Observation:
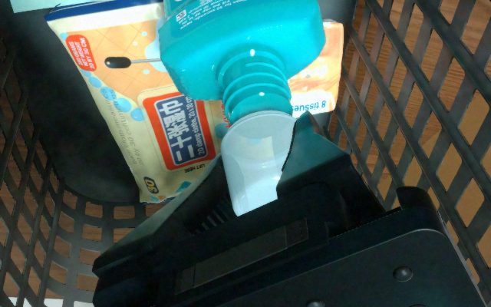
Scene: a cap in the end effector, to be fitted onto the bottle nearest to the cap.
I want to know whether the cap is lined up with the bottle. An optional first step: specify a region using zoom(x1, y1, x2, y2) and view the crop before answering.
zoom(170, 60, 320, 210)
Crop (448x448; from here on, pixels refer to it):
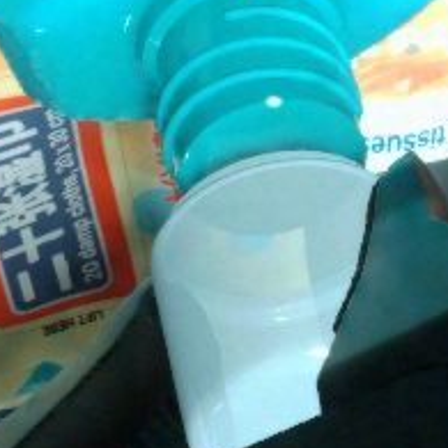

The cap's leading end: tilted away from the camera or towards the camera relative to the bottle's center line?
towards

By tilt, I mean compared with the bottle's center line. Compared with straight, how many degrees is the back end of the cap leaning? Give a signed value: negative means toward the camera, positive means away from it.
+3°

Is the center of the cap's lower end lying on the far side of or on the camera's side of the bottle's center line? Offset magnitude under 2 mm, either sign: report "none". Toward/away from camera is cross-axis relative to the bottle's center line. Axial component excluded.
none
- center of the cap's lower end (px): [275, 227]
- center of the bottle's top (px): [274, 175]
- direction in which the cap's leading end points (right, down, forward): [-0.17, -0.79, 0.60]
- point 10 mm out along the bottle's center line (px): [287, 229]
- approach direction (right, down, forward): [-0.16, -0.75, 0.64]
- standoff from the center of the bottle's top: 9.0 mm
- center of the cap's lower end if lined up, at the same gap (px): [286, 223]
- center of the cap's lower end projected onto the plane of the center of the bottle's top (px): [263, 179]
